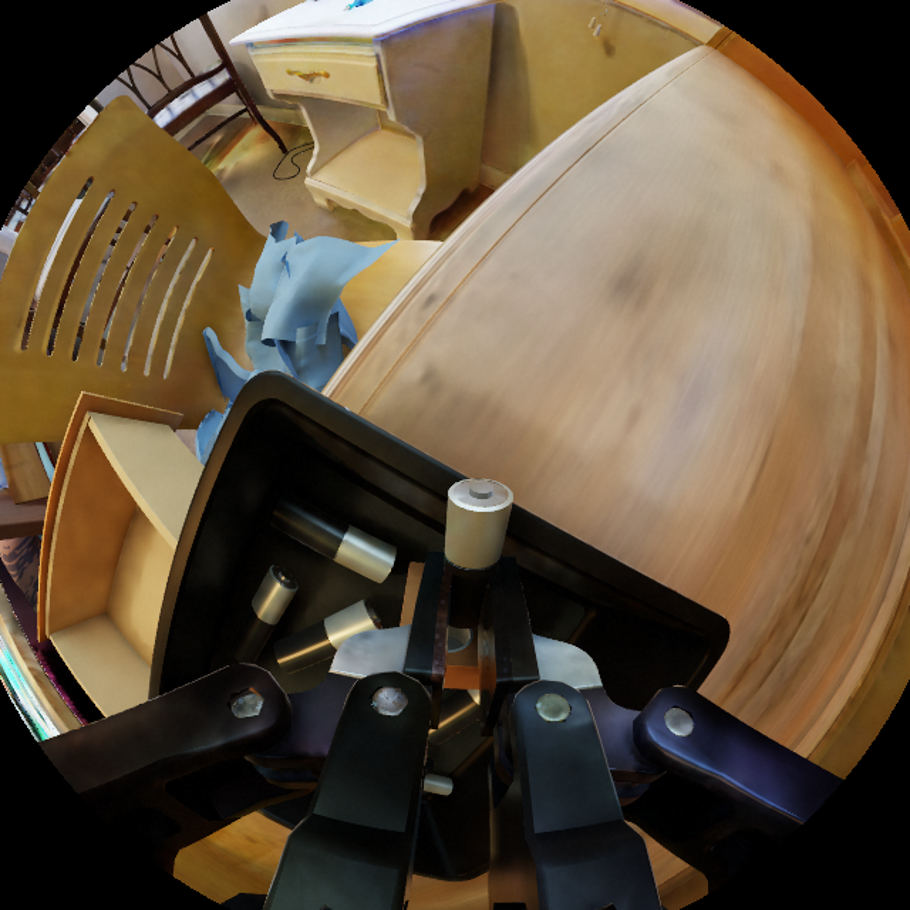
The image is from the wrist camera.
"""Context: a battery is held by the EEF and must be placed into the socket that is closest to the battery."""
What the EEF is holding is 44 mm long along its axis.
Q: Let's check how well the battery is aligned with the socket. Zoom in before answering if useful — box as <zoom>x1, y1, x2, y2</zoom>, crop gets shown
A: <zoom>350, 480, 550, 680</zoom>
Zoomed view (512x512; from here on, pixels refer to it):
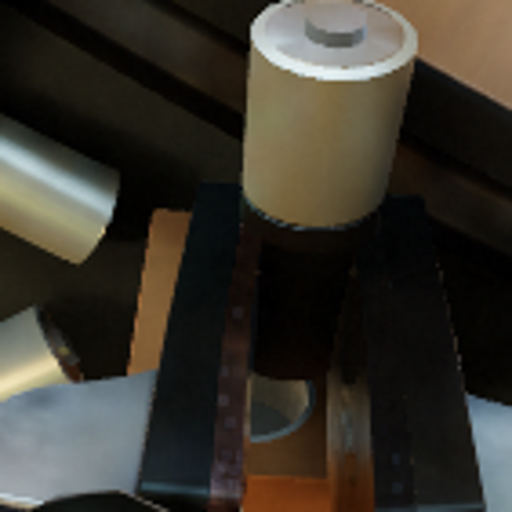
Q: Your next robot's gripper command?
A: Move the battery 4 mm left and 2 mm toward the camera. Then push it straight in.
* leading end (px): (290, 346)
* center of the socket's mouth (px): (243, 393)
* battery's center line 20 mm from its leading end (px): (307, 231)
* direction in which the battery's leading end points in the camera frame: [-0.06, 0.84, 0.55]
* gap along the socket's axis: 8 mm
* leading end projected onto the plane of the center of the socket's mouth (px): (283, 385)
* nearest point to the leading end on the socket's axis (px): (247, 355)
